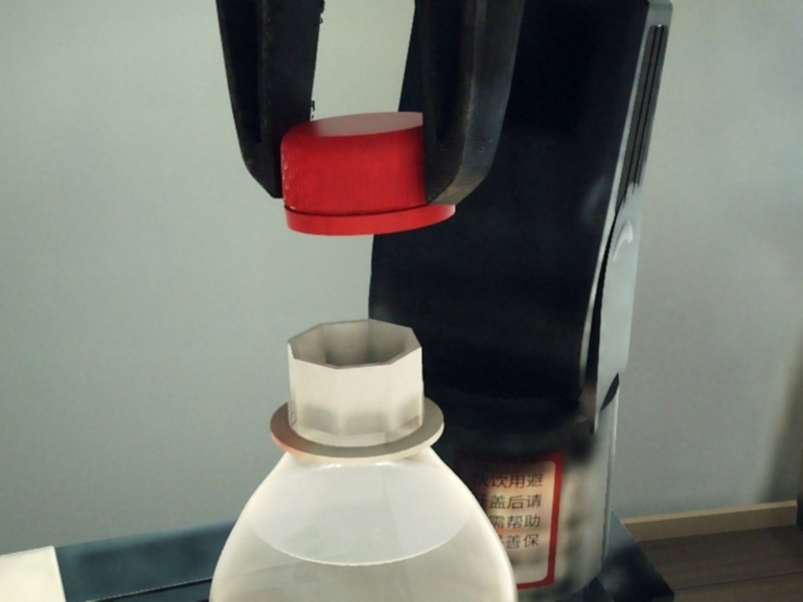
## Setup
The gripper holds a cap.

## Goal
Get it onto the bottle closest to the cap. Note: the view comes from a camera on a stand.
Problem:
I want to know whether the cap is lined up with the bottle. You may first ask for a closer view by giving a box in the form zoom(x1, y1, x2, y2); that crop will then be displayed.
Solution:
zoom(160, 0, 590, 430)
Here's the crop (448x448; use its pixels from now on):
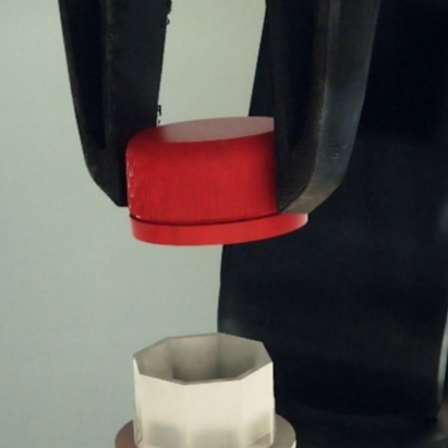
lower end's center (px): (219, 225)
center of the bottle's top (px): (201, 357)
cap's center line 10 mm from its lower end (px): (214, 169)
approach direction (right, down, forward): [0.03, 0.93, 0.36]
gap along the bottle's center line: 25.1 mm
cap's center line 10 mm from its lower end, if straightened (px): (218, 170)
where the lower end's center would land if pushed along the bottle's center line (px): (224, 358)
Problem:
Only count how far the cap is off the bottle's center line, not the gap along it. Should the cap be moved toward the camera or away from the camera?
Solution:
away from the camera
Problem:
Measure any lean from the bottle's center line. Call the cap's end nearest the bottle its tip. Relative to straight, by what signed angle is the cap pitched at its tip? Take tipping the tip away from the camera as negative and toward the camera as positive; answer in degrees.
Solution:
+6°
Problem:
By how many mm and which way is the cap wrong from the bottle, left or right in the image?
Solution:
4.0 mm right
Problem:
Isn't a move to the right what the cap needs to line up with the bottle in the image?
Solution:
No
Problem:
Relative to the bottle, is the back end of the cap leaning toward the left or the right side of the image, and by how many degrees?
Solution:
Toward the left side, 3 degrees
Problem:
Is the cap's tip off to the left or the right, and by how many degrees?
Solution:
The right, 3°
